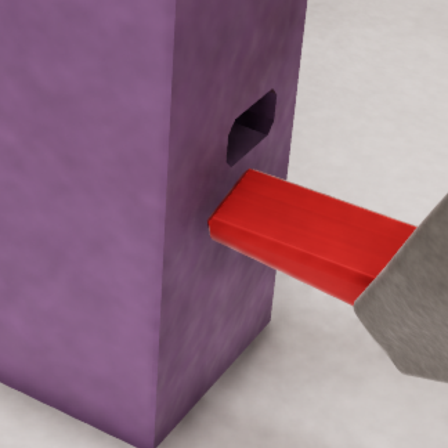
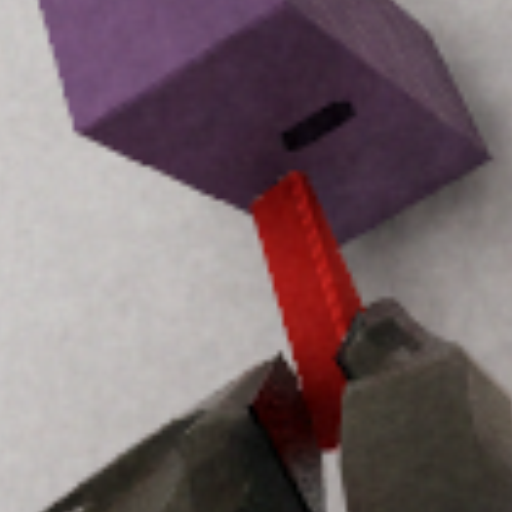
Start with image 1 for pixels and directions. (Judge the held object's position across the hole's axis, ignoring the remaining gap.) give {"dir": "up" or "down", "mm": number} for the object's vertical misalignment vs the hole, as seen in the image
{"dir": "down", "mm": 10.8}

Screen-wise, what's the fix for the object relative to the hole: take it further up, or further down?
Take it further up on the screen.

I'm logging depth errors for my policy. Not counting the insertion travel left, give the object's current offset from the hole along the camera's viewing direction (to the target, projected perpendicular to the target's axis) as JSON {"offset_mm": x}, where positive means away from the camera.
{"offset_mm": -6.7}

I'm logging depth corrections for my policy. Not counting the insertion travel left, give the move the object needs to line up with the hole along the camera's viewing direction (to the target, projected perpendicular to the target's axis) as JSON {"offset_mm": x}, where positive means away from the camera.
{"offset_mm": 6.7}

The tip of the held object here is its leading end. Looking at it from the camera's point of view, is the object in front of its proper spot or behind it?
front

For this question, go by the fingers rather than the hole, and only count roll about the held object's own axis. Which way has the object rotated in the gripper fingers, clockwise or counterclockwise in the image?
Counterclockwise

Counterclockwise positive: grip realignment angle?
-24.1°

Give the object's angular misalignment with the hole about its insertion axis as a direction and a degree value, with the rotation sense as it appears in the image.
anticlockwise 17.3 deg
